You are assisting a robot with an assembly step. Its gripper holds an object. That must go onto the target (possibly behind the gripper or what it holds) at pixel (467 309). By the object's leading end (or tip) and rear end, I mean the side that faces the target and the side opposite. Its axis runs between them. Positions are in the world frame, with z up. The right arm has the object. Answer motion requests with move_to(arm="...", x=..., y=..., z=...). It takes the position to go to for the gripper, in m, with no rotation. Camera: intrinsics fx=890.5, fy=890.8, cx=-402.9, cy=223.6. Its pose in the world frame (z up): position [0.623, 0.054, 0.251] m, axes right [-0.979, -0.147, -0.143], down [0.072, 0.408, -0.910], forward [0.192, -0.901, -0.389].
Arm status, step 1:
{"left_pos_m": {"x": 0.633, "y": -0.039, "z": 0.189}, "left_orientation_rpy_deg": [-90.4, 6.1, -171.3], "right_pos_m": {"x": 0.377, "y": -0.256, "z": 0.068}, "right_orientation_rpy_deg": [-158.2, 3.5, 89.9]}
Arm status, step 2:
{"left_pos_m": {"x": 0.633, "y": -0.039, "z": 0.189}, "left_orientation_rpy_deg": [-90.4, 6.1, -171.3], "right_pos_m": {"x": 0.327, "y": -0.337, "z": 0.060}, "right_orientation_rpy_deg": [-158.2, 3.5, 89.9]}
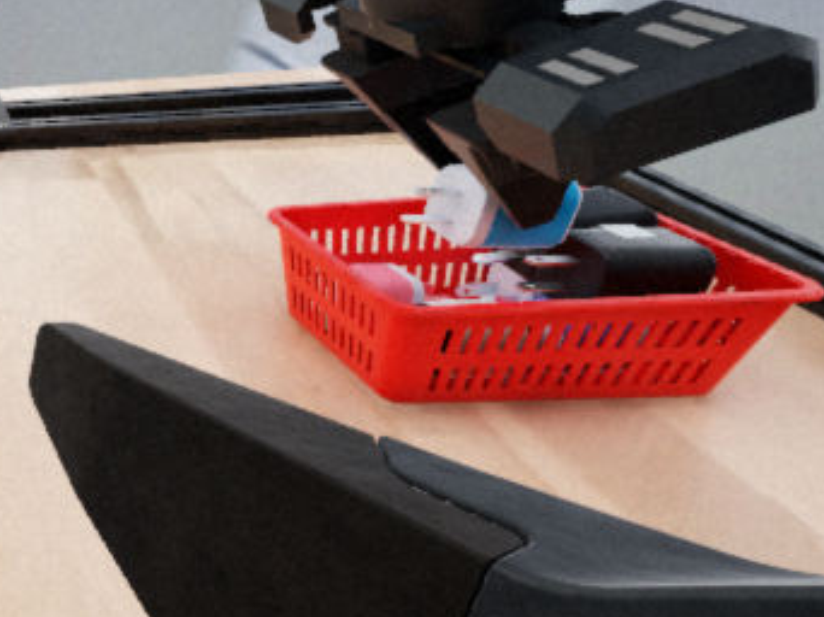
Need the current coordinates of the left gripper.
{"x": 0.633, "y": -0.039, "z": 0.189}
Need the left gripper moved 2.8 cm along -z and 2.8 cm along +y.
move_to(arm="left", x=0.633, y=-0.011, z=0.161)
